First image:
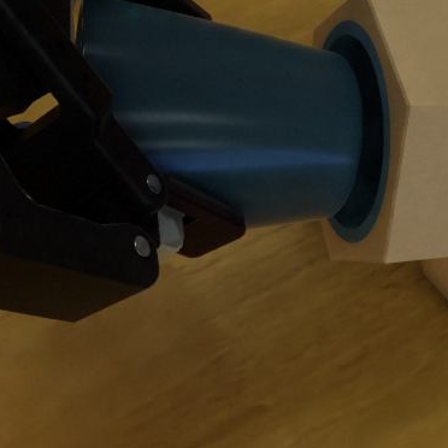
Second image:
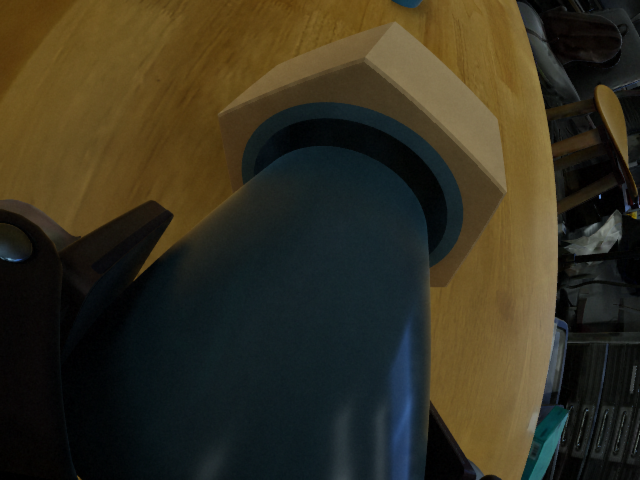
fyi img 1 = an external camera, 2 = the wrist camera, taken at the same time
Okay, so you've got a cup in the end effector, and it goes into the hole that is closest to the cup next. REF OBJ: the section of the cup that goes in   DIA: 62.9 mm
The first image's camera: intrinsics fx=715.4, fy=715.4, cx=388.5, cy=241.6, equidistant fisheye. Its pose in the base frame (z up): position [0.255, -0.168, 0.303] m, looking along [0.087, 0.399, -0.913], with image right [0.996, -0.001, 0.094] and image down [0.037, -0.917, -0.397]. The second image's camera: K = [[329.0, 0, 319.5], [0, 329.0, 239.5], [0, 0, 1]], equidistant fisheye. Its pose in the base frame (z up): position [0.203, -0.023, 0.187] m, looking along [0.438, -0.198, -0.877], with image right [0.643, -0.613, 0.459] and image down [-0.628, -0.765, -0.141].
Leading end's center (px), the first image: (329, 135)
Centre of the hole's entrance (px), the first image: (344, 131)
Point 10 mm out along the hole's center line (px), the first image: (315, 132)
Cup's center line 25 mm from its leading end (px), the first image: (257, 131)
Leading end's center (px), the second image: (338, 222)
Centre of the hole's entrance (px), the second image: (344, 208)
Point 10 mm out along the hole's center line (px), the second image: (334, 231)
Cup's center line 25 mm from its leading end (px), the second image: (311, 283)
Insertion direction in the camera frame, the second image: [0.35, -0.74, 0.58]
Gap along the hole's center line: 5 mm
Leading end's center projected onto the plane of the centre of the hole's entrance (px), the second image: (343, 211)
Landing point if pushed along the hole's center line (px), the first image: (343, 135)

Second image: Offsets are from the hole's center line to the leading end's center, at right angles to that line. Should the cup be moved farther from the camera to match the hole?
No

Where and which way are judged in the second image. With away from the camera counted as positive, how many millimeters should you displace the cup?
-1 mm

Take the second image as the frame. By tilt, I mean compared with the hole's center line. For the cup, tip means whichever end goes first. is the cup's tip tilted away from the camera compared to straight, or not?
yes

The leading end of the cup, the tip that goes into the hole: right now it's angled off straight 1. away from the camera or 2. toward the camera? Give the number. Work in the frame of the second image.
1

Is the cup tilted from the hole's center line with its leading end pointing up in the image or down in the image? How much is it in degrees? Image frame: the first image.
5° down

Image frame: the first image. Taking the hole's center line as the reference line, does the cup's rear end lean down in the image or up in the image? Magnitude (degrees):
5° up

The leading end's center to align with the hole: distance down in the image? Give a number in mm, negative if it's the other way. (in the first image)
-1
